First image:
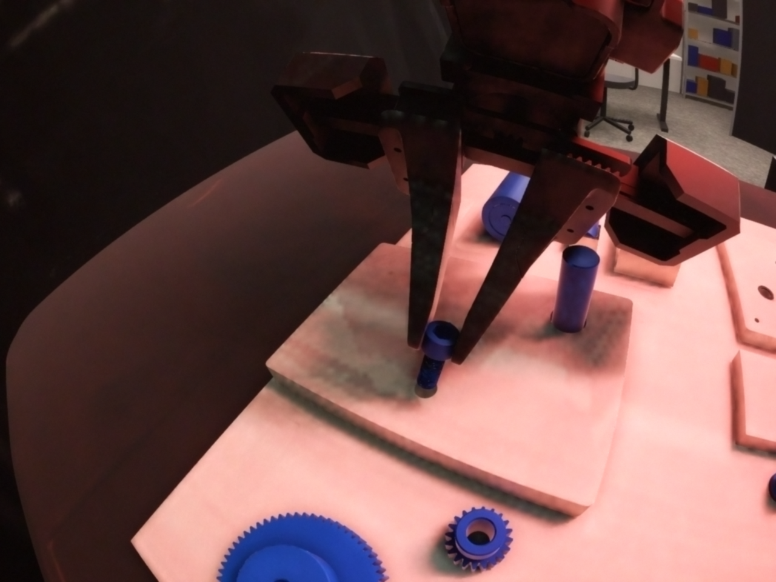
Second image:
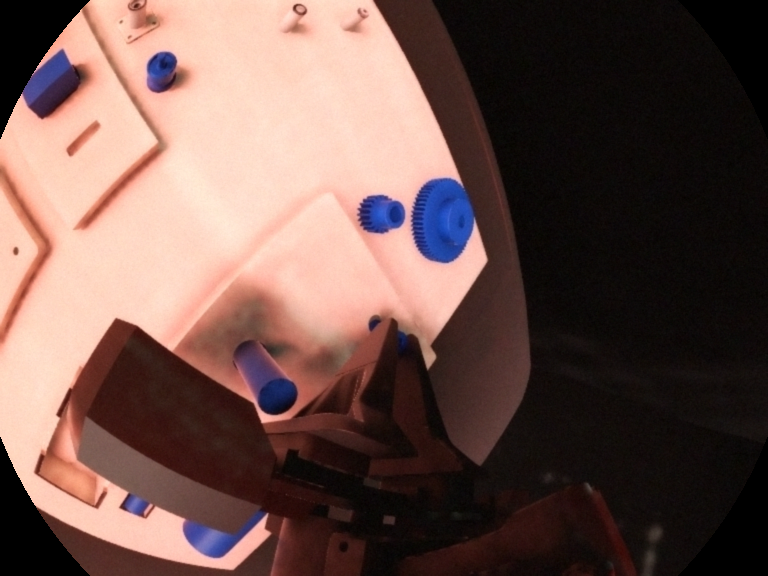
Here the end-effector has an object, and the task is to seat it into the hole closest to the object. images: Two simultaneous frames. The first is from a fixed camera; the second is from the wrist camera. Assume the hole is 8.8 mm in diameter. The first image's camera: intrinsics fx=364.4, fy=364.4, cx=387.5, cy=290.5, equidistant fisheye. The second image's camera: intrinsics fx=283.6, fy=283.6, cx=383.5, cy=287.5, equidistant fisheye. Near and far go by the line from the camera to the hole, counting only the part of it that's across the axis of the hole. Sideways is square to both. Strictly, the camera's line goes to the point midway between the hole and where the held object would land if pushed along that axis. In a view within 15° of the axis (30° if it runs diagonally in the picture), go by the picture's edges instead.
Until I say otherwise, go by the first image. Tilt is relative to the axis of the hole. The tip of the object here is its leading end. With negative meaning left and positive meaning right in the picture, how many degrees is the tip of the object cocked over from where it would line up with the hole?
-18°
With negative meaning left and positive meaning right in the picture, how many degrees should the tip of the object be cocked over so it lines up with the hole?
18°
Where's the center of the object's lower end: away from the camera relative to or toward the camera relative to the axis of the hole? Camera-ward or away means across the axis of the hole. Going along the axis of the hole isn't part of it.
away
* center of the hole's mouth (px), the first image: (425, 388)
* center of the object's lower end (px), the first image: (426, 382)
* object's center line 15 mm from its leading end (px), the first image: (434, 357)
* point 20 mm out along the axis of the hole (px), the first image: (420, 357)
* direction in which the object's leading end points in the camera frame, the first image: [-0.13, 0.78, 0.61]
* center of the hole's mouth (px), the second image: (374, 322)
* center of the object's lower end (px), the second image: (375, 325)
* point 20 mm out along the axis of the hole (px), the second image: (398, 333)
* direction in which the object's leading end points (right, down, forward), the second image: [-0.40, -0.19, 0.90]
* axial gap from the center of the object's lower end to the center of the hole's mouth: 2 mm
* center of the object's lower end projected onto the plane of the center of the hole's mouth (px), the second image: (373, 324)
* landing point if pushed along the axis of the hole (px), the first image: (427, 384)
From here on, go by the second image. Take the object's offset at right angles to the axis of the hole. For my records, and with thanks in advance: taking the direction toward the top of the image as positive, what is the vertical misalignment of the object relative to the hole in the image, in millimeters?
-2 mm
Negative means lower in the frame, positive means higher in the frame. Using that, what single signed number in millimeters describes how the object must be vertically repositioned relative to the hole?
+2 mm
